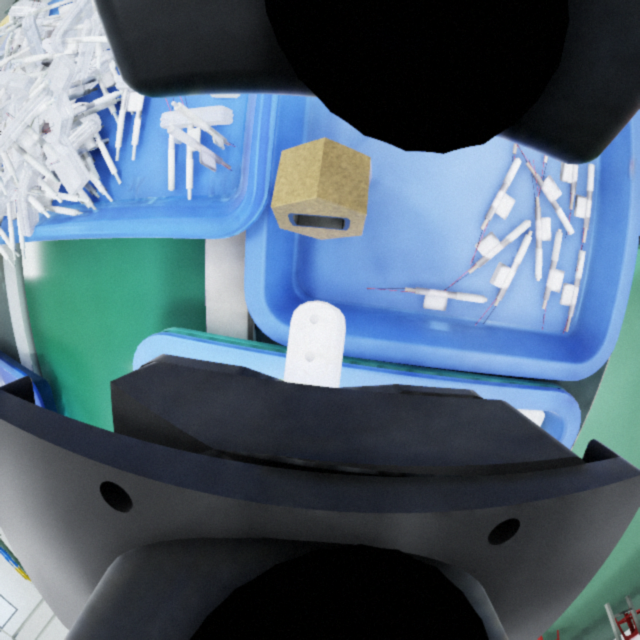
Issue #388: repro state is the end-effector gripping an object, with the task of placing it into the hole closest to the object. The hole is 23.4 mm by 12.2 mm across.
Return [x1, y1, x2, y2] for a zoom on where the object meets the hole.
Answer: [210, 200, 520, 510]
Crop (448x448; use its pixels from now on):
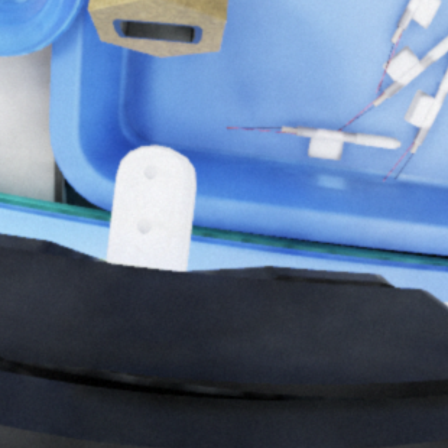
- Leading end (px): (160, 147)
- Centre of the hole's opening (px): (157, 31)
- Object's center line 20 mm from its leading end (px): (152, 219)
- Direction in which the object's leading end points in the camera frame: [0.11, -0.99, 0.10]
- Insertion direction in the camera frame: [0.11, -0.99, 0.11]
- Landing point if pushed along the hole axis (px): (175, 21)
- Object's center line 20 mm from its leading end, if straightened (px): (152, 219)

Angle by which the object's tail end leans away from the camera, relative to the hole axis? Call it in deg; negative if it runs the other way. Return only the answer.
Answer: 0

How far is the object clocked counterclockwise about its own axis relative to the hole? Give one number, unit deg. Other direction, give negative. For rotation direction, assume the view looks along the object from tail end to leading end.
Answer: 18

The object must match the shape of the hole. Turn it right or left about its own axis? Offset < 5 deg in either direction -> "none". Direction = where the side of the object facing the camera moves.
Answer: Right

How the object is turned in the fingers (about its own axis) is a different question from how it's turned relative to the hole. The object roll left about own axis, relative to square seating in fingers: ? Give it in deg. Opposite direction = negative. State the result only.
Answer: 23

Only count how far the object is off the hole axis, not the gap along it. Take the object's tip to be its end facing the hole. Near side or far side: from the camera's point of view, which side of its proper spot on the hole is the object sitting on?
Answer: Near side
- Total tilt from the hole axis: 0 deg
